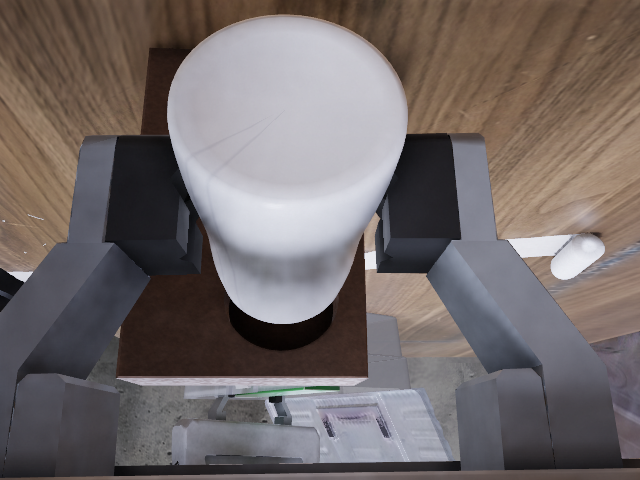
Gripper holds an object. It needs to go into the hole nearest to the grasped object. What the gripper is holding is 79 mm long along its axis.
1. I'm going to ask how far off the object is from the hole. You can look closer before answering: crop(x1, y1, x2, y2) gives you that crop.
crop(80, 40, 460, 420)
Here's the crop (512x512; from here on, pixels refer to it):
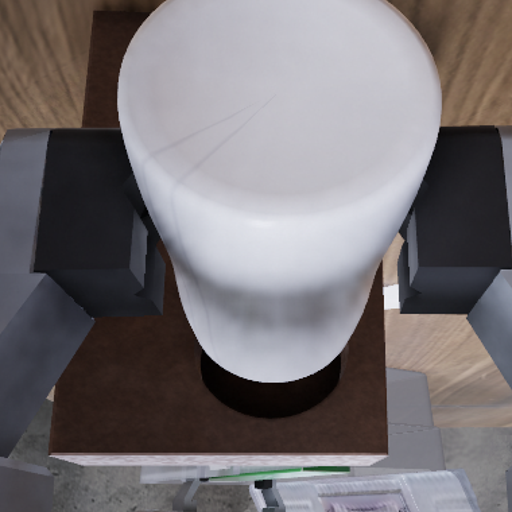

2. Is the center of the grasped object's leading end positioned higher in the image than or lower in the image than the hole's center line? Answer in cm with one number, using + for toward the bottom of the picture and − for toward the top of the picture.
-0.34

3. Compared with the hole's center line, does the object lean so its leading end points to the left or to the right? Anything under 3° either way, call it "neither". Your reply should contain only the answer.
neither

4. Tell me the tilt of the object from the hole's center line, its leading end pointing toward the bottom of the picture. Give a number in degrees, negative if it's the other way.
1

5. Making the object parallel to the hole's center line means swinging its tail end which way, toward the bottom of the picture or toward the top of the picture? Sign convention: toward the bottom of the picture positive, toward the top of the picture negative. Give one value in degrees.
1

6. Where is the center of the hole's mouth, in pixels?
(271, 346)

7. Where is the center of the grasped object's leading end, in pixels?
(273, 309)

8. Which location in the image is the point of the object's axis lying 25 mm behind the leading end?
(275, 268)

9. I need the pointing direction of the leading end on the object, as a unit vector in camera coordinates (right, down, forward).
[-0.07, 0.32, 0.95]

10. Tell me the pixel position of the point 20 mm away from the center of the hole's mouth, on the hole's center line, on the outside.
(272, 324)

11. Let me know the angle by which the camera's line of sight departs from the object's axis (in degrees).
16°

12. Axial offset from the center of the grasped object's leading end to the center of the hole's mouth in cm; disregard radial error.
Can't tell exactly from nearly end-on: roughly 0.60 to 2.40 cm. A look from the side would help.

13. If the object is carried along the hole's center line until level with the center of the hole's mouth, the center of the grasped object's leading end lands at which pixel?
(272, 331)
